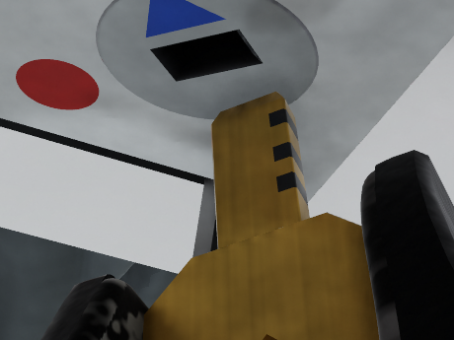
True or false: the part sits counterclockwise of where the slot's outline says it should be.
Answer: False.
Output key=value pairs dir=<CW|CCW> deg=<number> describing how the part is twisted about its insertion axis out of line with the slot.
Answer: dir=CW deg=2
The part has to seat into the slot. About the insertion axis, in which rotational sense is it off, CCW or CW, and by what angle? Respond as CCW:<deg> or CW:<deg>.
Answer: CW:2
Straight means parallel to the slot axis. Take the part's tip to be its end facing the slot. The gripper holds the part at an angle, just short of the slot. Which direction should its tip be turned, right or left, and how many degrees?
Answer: Right, 8 degrees
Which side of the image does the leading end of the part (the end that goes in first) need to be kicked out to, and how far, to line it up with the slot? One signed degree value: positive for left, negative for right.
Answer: -8°
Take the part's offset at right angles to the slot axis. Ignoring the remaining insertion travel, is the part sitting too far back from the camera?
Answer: No.
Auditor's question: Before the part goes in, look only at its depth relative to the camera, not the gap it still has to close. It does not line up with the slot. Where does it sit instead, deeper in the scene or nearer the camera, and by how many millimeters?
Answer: Nearer the camera, 3 mm
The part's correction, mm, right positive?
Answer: -7 mm
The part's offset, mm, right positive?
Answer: 7 mm
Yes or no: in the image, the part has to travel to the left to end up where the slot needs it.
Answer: Yes
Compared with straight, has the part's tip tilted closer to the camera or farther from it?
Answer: Farther from the camera.
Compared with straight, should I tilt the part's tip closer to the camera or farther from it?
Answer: Closer to the camera.
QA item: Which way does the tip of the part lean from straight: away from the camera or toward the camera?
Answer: The tip leans 15° away from the camera.
